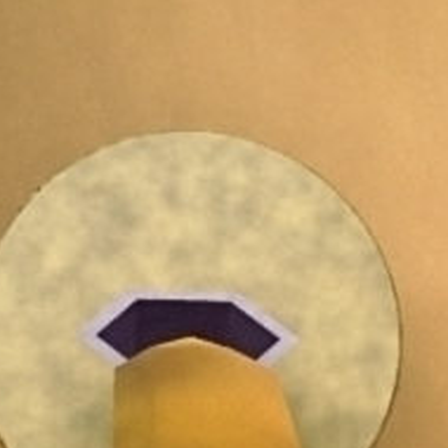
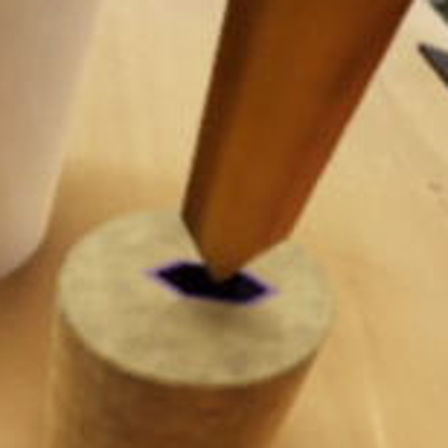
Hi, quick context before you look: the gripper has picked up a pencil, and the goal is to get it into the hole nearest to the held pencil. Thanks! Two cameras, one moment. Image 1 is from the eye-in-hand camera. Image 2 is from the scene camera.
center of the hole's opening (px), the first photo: [188, 337]
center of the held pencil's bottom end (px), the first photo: [190, 339]
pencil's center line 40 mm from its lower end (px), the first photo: [204, 431]
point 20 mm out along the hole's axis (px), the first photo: [195, 291]
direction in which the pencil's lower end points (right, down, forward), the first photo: [-0.02, -0.18, 0.98]
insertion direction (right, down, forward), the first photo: [-0.02, 0.15, 0.99]
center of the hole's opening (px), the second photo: [214, 282]
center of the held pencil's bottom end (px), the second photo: [216, 281]
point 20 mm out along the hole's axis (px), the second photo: [247, 170]
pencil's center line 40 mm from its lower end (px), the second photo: [290, 85]
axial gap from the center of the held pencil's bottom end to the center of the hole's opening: 0.000 m
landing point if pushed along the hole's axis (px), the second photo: [216, 284]
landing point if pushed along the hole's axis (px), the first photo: [190, 340]
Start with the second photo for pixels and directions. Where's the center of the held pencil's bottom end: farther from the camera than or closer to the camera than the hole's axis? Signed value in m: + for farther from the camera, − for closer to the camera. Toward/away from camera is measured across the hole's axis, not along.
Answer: 0.000
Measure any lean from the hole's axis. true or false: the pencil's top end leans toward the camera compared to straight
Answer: true
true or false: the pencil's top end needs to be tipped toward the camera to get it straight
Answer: false
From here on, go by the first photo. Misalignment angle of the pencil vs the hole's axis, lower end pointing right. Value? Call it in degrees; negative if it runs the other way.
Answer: 0
